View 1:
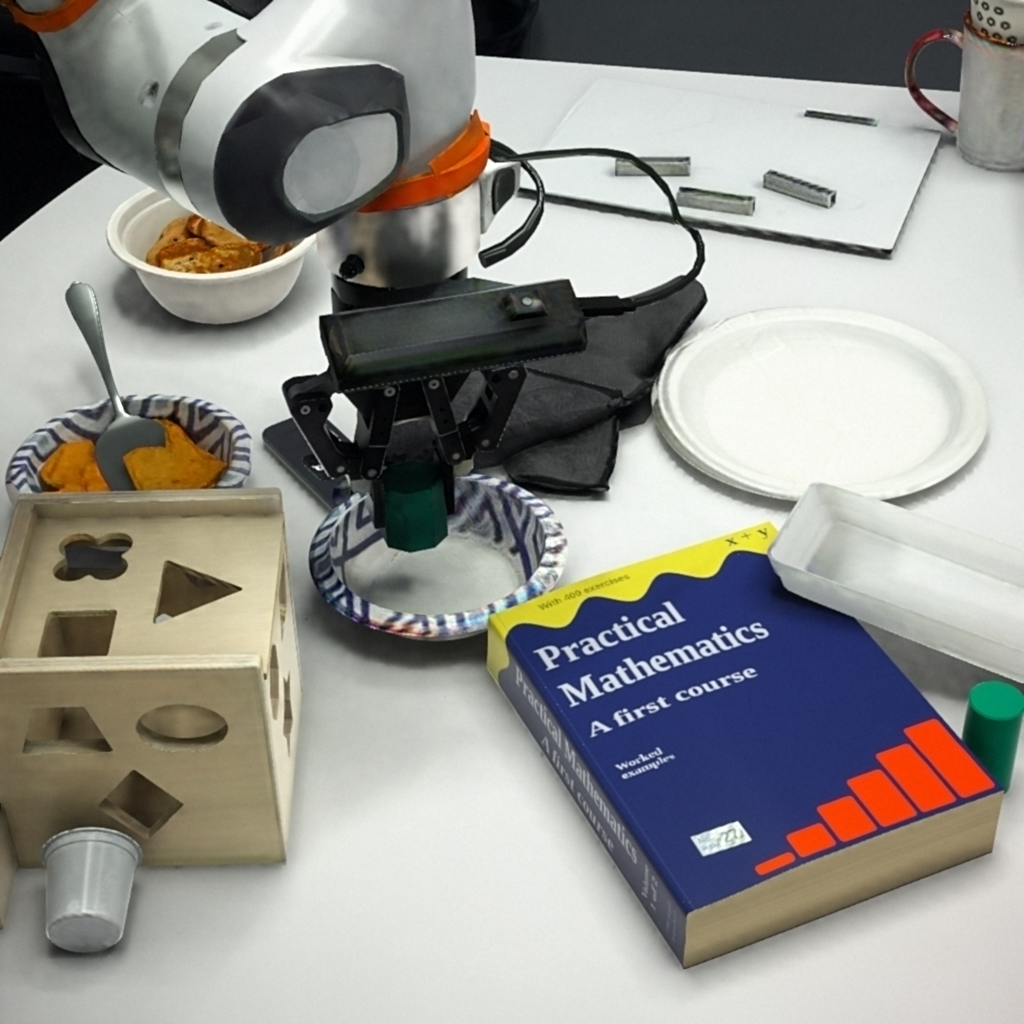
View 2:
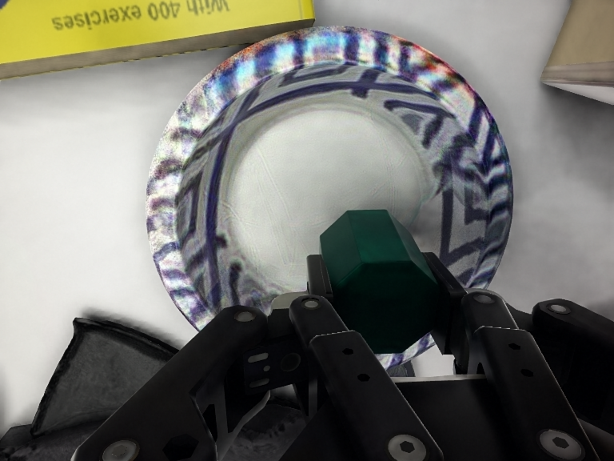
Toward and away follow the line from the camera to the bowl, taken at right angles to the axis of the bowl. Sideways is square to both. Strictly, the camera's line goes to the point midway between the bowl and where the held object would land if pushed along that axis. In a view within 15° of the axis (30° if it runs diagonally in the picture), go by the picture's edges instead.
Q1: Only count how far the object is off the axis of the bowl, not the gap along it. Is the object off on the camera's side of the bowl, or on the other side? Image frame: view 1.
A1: the other side
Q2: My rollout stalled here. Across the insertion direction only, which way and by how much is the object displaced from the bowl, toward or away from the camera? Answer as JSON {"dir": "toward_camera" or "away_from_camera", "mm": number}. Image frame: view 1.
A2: {"dir": "away_from_camera", "mm": 5}
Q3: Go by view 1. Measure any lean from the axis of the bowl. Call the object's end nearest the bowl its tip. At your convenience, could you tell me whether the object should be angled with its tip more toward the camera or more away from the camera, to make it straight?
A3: Away
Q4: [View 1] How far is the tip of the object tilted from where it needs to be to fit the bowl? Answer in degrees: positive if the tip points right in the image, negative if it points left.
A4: +2°
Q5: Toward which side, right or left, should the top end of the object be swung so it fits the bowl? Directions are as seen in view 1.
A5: right
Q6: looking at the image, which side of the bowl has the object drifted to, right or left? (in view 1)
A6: left
